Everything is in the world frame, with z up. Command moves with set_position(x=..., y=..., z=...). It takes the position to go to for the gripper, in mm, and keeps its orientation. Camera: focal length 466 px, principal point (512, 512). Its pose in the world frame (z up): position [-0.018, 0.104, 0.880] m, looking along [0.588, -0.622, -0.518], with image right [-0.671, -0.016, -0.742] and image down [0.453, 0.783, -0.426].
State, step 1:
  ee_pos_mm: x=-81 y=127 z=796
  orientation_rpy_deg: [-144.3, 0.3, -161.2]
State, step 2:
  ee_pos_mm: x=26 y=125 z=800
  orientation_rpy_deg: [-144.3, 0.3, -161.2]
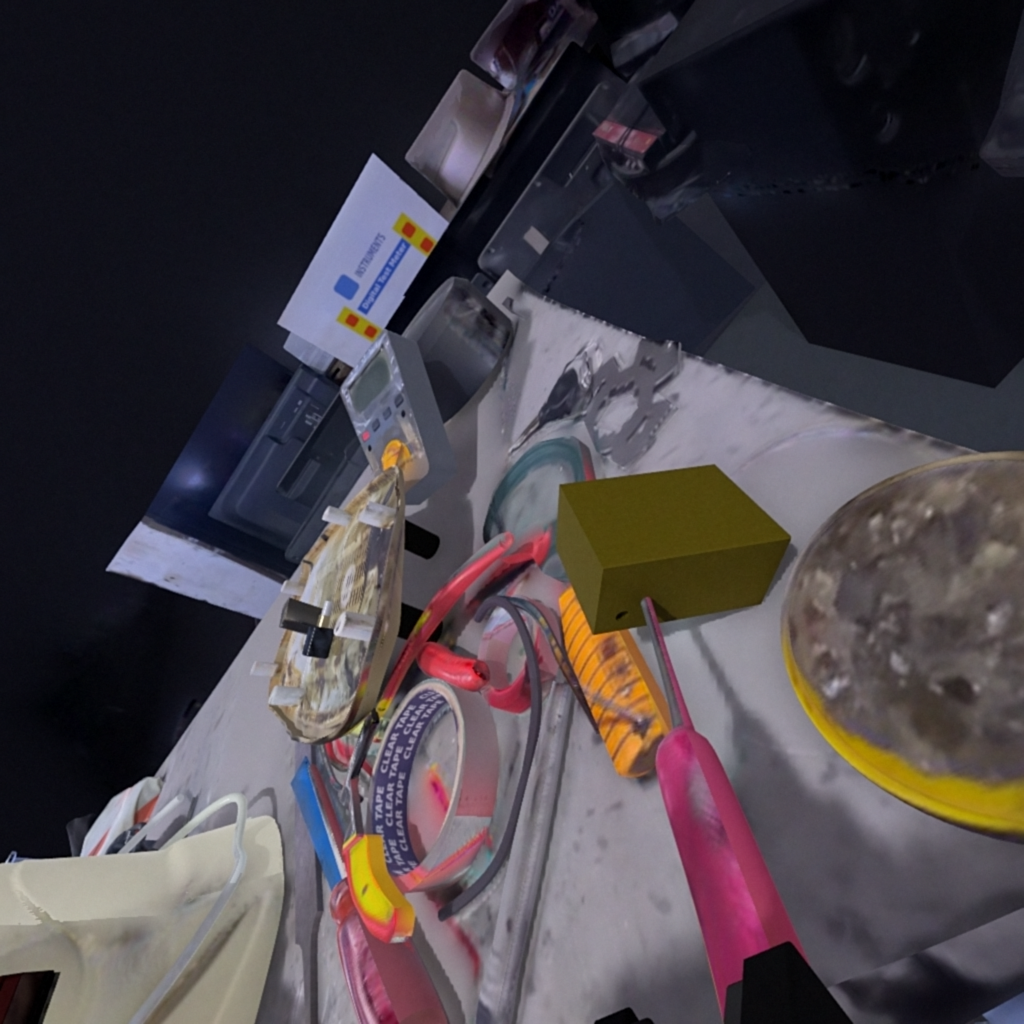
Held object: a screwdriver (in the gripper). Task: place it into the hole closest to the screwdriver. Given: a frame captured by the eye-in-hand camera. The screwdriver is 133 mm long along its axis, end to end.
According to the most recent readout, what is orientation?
[-144.3, 0.3, -161.2]
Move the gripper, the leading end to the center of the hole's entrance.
set_position(x=36, y=127, z=800)
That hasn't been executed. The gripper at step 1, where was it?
x=-81 y=127 z=796
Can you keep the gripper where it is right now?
set_position(x=26, y=125, z=800)
